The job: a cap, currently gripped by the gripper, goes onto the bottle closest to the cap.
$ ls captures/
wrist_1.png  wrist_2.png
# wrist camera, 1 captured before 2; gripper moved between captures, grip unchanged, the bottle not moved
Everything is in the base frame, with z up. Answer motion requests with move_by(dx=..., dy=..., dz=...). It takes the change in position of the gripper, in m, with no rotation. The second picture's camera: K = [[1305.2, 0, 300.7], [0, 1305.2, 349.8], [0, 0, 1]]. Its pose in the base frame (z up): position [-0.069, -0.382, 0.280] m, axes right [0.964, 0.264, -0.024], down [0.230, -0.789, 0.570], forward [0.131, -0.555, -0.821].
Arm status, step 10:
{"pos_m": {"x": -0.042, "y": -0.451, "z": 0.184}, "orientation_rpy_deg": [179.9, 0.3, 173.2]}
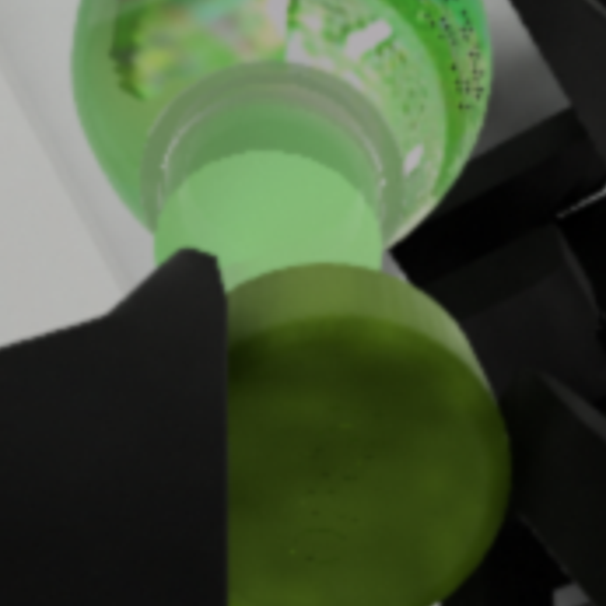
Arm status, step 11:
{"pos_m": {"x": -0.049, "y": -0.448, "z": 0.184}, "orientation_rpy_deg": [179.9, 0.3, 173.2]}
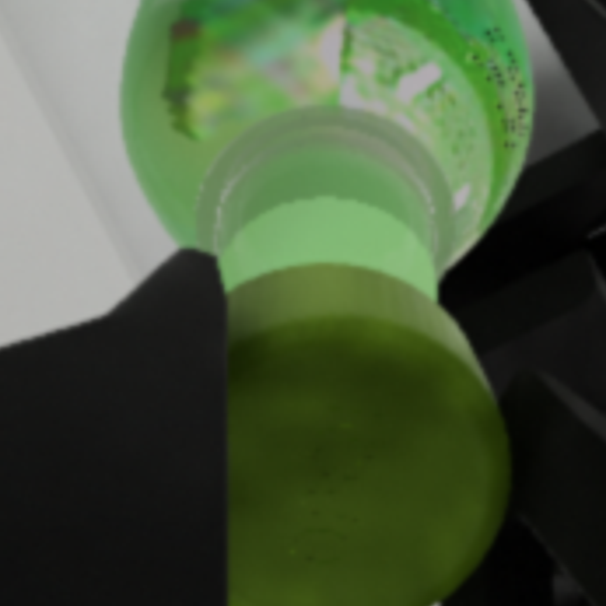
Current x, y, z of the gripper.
{"x": -0.049, "y": -0.448, "z": 0.184}

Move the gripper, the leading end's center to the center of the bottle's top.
move_by(dx=0.002, dy=-0.007, dz=-0.033)

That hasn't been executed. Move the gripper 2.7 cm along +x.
move_by(dx=0.027, dy=0.000, dz=0.000)
